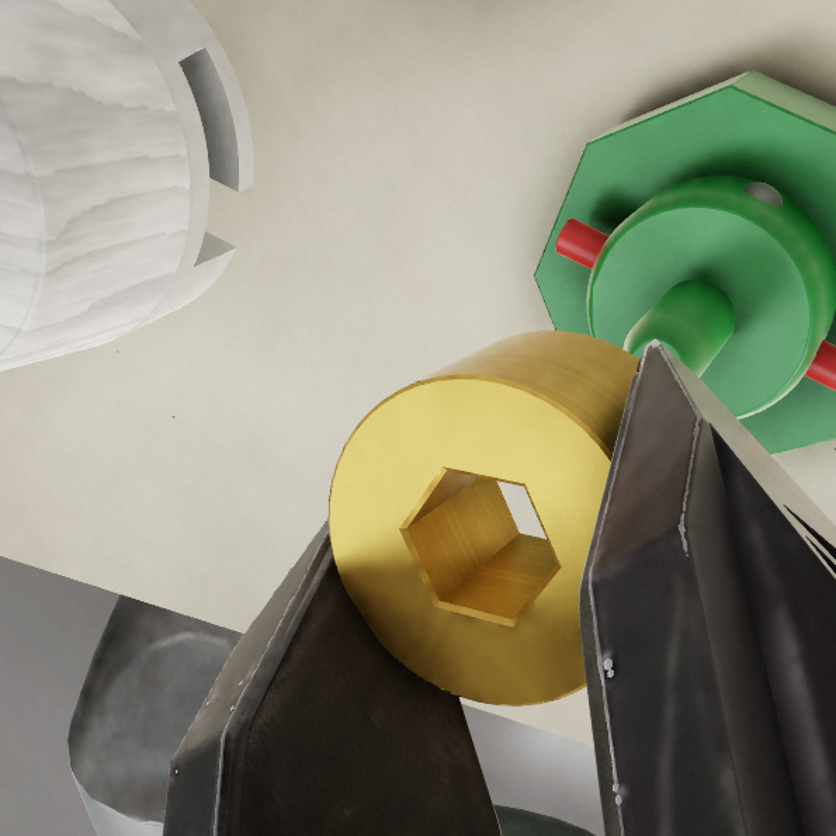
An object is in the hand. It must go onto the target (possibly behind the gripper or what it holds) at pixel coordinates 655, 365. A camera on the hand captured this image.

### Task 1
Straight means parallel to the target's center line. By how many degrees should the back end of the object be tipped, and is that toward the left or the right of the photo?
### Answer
2°, toward the right.
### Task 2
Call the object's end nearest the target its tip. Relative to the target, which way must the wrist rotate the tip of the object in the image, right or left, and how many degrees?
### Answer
Left, 2 degrees
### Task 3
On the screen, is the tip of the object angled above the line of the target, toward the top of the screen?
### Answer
No
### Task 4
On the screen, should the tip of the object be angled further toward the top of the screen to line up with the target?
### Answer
Yes
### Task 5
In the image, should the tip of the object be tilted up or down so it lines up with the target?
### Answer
up
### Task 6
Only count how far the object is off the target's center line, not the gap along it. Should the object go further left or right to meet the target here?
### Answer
left
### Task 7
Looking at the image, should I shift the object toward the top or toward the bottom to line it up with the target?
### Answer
Shift it toward the bottom of the image.
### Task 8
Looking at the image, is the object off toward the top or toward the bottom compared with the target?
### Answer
It's off toward the top of the image.
